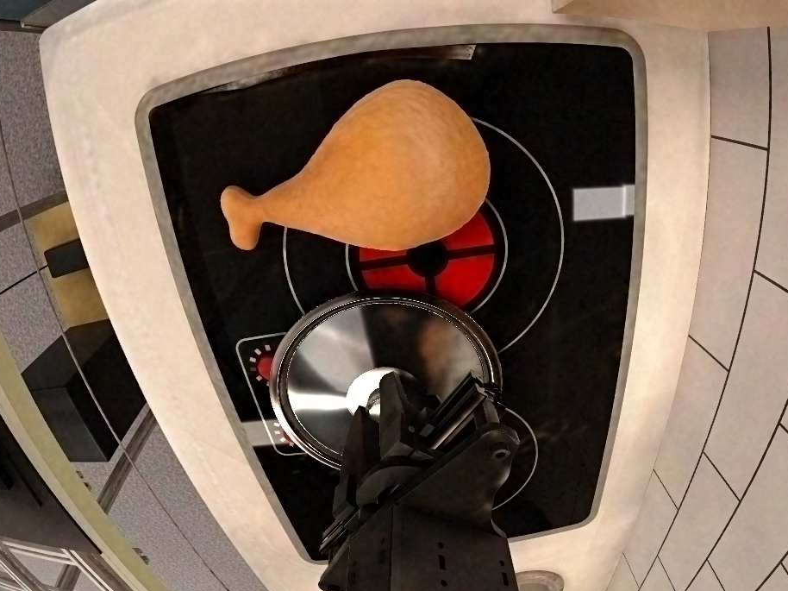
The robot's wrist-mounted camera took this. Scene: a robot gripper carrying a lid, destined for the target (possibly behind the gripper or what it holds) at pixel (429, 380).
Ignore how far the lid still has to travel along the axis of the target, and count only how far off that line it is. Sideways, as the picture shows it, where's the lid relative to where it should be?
Too far left
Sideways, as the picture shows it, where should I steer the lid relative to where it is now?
Further right
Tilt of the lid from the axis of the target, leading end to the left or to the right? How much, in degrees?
left, 1°
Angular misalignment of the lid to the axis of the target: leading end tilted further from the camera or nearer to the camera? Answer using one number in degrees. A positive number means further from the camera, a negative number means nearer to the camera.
-1
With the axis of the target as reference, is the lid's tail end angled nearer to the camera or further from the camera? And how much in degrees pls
further, 1°
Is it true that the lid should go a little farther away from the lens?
No
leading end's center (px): (386, 392)
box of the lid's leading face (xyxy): [284, 299, 486, 463]
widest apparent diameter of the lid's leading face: 202 px
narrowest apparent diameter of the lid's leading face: 164 px
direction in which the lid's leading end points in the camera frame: [-0.10, -0.48, 0.87]
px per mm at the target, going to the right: 2.3
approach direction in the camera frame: [-0.09, -0.47, 0.88]
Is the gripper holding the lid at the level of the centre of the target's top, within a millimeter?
no
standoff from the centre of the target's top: 4 mm
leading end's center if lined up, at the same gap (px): (429, 386)
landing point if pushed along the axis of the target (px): (385, 386)
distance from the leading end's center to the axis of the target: 19 mm
